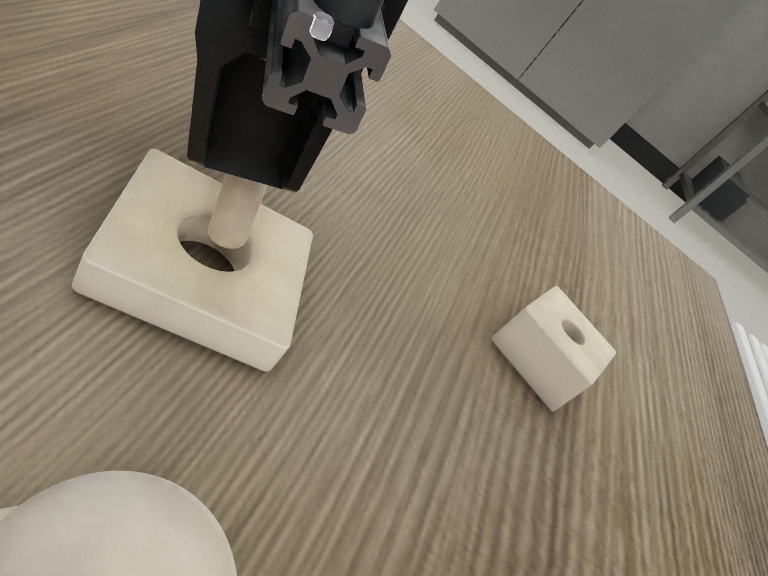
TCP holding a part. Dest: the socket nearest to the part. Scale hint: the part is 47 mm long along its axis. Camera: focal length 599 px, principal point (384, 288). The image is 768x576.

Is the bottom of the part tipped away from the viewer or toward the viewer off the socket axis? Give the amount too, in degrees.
1° away
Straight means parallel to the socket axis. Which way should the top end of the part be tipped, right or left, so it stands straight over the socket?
It should be tipped right.
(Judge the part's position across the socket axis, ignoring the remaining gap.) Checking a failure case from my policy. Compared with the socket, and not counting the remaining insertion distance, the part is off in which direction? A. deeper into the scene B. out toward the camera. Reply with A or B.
A
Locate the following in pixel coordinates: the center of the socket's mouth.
(216, 240)
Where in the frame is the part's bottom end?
(226, 236)
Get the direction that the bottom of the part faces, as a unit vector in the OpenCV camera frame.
[-0.41, 0.66, 0.62]
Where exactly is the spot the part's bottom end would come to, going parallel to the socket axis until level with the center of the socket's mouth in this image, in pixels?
(223, 242)
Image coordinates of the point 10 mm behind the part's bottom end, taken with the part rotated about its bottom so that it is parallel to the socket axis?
(244, 206)
